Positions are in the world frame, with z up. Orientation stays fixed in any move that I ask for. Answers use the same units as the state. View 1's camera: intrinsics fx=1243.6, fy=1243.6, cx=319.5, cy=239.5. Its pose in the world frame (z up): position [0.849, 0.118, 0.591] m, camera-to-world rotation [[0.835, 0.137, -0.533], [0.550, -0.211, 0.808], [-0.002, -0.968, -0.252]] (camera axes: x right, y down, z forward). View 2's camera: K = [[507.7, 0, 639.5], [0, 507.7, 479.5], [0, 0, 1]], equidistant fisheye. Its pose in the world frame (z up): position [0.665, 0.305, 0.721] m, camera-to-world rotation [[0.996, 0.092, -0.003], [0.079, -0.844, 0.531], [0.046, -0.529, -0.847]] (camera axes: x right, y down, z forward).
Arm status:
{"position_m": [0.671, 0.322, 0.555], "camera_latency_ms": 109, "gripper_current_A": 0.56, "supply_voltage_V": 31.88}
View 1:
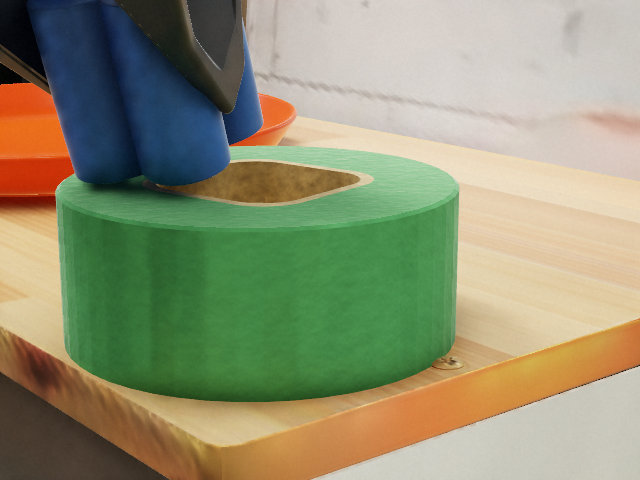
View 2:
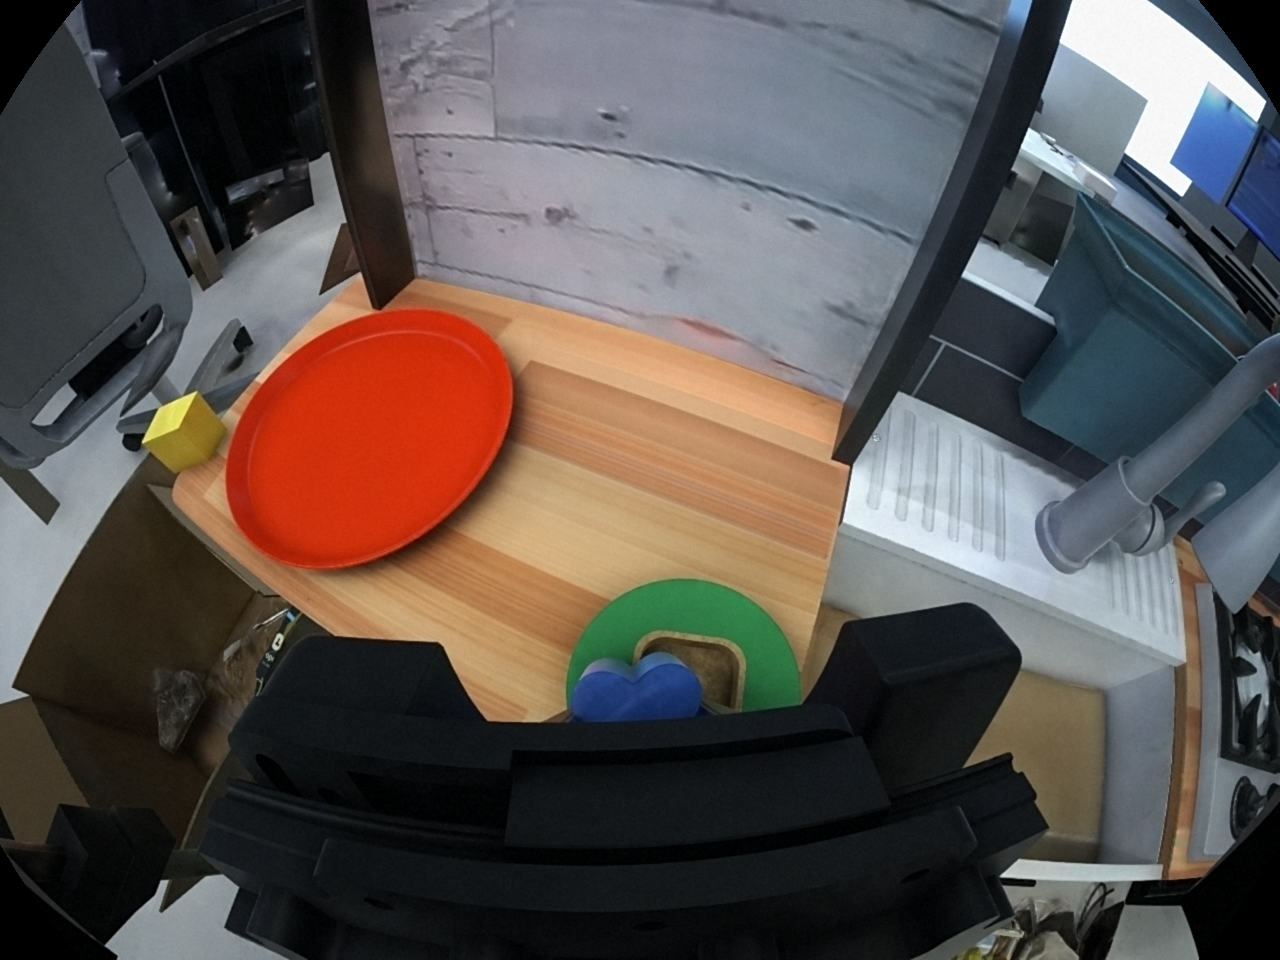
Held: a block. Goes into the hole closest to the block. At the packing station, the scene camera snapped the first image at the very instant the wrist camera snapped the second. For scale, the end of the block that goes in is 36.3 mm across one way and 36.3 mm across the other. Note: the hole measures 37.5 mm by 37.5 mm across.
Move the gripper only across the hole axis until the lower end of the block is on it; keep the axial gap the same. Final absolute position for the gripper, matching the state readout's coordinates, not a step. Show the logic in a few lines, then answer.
Now at [0.671, 0.322, 0.555]
Move by [0.018, 0.008, 0.000]
x: 0.671 + 0.018 = 0.689
y: 0.322 + 0.008 = 0.330
z: 0.555 + 0.000 = 0.555
Answer: [0.689, 0.330, 0.555]
